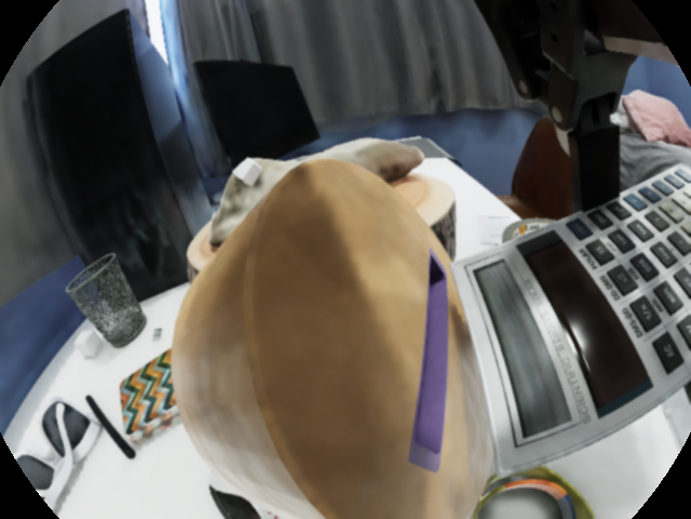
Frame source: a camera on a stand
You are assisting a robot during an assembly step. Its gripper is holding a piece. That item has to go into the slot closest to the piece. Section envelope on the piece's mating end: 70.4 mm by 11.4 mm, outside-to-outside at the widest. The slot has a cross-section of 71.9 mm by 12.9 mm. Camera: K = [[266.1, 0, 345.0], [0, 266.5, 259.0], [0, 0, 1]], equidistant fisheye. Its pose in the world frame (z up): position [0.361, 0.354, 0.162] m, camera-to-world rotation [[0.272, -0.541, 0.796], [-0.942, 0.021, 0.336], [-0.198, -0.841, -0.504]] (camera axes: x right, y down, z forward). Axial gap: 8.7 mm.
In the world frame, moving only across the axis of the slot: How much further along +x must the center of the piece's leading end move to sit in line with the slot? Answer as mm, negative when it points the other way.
7.1

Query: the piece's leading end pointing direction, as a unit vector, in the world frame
[-0.14, 0.95, -0.30]

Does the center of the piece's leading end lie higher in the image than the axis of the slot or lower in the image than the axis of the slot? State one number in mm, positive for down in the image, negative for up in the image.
10.3

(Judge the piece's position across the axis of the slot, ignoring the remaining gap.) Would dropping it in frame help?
No

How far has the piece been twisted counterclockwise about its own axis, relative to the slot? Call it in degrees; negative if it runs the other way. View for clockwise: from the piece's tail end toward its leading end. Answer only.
10

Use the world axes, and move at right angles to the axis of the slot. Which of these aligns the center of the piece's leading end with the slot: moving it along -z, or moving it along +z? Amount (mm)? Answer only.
+z, 6.5 mm

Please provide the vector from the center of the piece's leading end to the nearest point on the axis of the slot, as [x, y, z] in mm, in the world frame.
[7.1, 3.7, 6.5]

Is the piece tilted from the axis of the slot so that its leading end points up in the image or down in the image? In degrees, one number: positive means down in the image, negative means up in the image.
-2

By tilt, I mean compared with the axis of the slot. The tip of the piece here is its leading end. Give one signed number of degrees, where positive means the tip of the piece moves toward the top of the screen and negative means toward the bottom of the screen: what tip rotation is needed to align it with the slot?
-2

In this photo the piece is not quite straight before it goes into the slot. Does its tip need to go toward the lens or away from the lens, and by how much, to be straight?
Away from the lens, 14°

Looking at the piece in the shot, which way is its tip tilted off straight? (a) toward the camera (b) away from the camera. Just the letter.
a

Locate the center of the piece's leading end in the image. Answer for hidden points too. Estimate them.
[475, 355]

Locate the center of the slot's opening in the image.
[437, 332]

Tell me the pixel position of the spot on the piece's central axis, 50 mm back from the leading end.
[619, 293]

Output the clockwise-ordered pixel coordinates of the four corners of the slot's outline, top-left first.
[430, 253], [446, 276], [439, 457], [412, 440]

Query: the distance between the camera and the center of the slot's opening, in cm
8.2 cm

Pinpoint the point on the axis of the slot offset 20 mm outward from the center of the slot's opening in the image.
[499, 306]

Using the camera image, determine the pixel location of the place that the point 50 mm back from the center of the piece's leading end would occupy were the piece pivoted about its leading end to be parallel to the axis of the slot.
[633, 280]

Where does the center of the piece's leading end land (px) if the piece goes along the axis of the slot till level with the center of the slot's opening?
[448, 364]
